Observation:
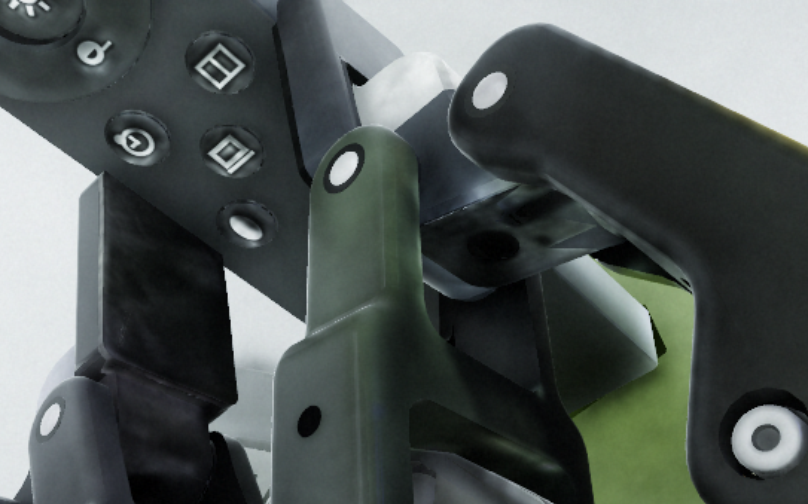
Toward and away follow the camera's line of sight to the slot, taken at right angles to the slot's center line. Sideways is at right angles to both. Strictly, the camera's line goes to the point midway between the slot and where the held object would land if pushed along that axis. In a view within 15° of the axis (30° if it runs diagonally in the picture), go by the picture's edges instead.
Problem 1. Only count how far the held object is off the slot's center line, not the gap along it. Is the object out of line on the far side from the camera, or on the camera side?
On the camera side, 2 mm.
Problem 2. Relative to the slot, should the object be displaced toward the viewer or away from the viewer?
Away from the viewer
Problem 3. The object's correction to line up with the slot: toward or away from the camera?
Away
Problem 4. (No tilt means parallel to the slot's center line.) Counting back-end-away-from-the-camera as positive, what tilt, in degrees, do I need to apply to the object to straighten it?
-2 degrees
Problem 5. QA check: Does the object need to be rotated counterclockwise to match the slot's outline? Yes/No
Yes
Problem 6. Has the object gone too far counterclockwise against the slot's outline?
No
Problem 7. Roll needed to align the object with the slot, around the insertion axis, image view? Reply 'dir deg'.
ccw 10
